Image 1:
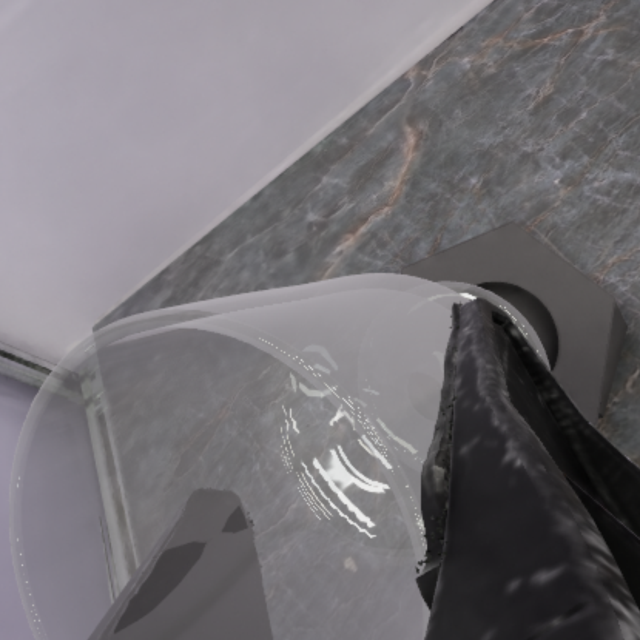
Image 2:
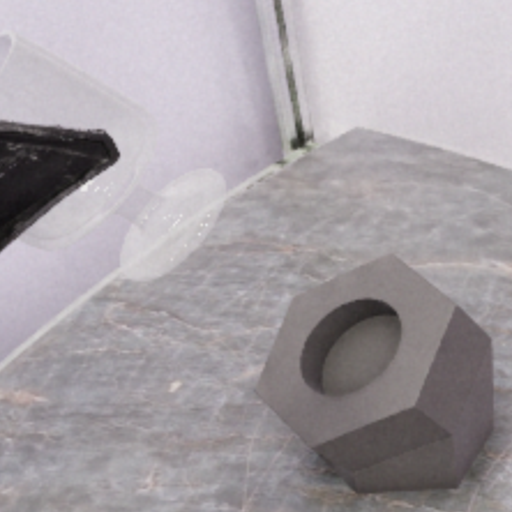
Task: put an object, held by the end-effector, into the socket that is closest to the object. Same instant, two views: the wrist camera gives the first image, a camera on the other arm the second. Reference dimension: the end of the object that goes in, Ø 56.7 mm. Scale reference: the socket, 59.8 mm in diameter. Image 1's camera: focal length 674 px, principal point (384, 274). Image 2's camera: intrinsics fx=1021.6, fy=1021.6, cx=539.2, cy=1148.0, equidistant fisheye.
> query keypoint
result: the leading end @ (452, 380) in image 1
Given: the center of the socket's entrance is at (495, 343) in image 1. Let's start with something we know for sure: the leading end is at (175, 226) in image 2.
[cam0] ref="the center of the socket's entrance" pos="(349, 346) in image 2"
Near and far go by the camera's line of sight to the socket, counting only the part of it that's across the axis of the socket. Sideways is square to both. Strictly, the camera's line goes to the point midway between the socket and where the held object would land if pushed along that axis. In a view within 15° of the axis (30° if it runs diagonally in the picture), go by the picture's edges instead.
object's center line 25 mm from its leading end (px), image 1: (422, 401)
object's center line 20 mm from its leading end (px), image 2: (140, 205)
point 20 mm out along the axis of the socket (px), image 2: (328, 331)
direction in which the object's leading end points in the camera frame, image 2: [0.46, -0.15, 0.88]
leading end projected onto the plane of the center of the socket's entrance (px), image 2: (358, 350)
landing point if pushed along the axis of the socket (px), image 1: (506, 335)
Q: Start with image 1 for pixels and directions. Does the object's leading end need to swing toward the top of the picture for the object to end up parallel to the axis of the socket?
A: no
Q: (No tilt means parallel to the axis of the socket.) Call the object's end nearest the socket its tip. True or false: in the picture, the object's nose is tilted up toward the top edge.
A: True
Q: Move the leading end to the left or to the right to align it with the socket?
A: left
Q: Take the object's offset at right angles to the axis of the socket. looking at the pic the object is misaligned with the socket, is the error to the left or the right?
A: to the right
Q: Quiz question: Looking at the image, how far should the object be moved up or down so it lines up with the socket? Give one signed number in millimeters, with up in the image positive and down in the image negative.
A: -4.0 mm
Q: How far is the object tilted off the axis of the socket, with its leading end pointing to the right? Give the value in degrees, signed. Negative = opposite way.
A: 6.5
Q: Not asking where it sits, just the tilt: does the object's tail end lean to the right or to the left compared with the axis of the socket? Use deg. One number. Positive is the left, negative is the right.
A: 6.5
